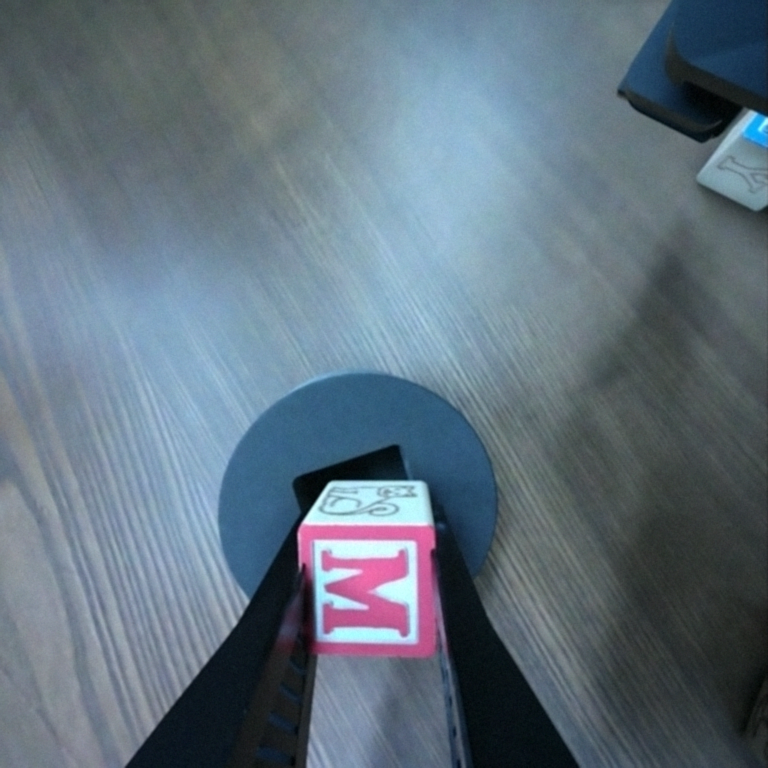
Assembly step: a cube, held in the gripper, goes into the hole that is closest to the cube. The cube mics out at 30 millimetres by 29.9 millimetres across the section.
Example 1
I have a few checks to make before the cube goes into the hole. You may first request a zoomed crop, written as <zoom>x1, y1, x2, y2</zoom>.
<zoom>230, 330, 550, 650</zoom>
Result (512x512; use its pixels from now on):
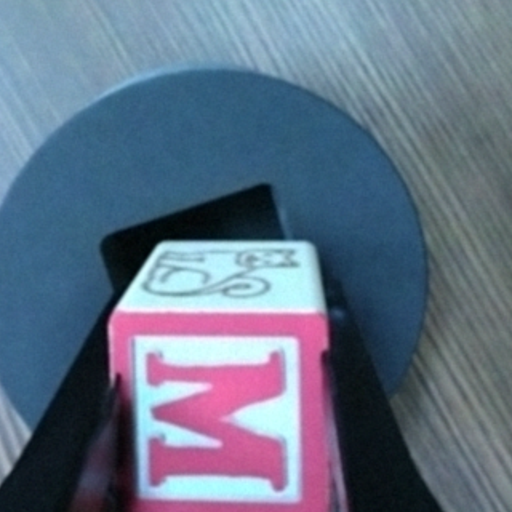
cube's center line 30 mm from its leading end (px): (219, 415)
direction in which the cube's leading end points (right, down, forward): [0.06, -0.05, 1.00]
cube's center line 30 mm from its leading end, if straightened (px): (257, 420)
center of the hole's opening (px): (213, 293)
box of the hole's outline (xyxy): [95, 179, 325, 407]
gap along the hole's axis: 5.0 mm
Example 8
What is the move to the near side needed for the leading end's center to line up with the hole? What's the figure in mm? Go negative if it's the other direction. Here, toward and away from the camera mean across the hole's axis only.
3.7
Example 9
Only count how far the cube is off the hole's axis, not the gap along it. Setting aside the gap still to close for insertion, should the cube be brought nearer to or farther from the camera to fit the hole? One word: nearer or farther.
nearer
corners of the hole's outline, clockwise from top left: (95, 238), (274, 179), (325, 346), (153, 407)
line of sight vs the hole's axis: 23.5 degrees
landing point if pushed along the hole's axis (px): (234, 308)
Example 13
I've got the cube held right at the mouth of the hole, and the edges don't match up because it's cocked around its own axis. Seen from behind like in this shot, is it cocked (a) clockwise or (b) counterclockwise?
a
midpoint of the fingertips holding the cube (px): (231, 296)
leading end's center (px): (236, 320)
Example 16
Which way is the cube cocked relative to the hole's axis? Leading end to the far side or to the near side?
far side
